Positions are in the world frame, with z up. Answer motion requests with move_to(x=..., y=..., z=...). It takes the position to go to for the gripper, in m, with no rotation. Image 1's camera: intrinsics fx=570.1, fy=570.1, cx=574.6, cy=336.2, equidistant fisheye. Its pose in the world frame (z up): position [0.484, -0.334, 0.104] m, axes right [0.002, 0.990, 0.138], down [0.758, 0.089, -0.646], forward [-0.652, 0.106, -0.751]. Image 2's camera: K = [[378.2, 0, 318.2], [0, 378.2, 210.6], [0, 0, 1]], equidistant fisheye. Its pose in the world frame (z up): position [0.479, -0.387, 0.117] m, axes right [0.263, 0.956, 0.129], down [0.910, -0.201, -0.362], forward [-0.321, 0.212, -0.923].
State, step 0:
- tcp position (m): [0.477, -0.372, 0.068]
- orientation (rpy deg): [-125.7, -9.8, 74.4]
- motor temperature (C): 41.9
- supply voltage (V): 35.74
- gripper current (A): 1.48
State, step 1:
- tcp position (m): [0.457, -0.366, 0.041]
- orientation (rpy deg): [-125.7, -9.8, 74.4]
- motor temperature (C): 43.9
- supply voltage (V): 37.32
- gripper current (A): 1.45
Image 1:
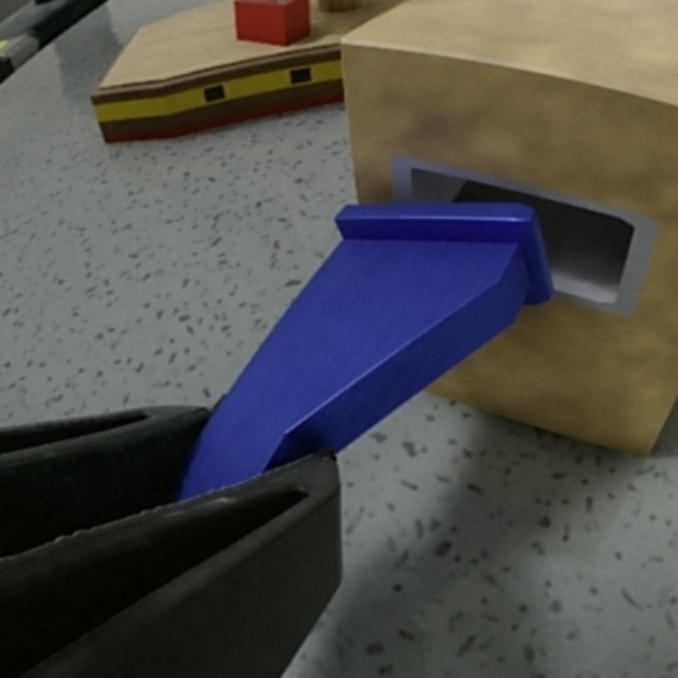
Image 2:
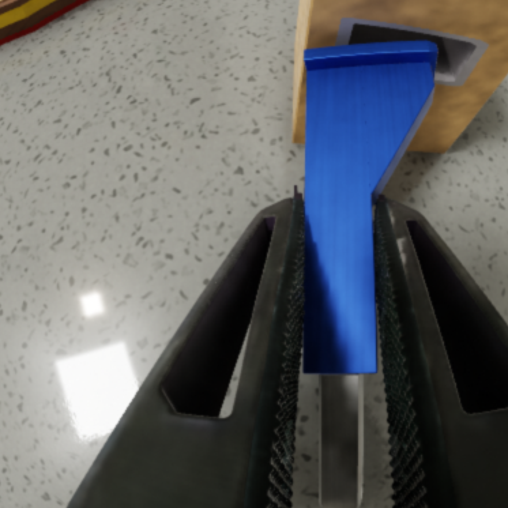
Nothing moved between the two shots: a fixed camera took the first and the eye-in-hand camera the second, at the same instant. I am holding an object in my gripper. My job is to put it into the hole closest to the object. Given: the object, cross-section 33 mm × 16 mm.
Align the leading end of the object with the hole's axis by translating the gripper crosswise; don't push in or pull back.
move_to(x=0.460, y=-0.356, z=0.044)
